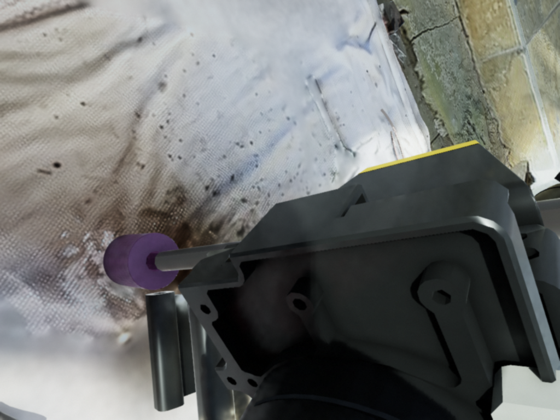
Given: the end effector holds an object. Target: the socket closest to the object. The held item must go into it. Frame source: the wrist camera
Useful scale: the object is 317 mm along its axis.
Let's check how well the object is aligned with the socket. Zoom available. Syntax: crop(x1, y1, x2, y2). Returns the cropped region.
crop(110, 210, 210, 310)
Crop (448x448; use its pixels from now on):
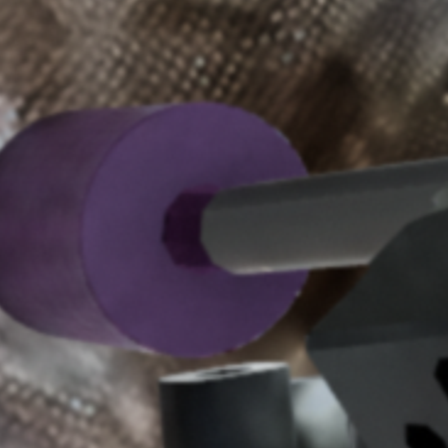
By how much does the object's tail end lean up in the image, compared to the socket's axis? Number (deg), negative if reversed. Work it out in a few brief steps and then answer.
Leading end at [232, 229]
30 mm back along its center line: [368, 217]
If it were straight, that would be at [344, 234]
The difference has a component of 18.4 px up in the image
At about 8.17 px/mm, that's 18.4 / 8.17 = 2.3 mm
Its tail end leans asin(2.3 / 30) = 4° that way, so its leading end points down in the image
So: 4
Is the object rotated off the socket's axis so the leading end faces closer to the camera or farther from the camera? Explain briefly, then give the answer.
If it were straight, the object would be seen about 26° from end-on
It's seen about 33° from end-on
Its tail end leans 33 - 26 = 7° farther from the camera, so its leading end points closer to the camera
So: Closer
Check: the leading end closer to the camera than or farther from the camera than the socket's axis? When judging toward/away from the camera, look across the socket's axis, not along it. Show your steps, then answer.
Leading end at [232, 229], socket at [204, 229]
Gap along the axis ≈ 14.3 mm
Pushed straight in, it lands at [185, 227]
Its miss has a component of 19.3 px closer to the camera
Scale that way ≈ 6.7 px/mm
Offset = 19.3 / 6.7 = 2.9 mm
So: Closer
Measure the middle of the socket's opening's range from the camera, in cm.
28.1 cm
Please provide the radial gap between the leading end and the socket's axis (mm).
2.9 mm
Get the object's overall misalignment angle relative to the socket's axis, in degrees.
8°
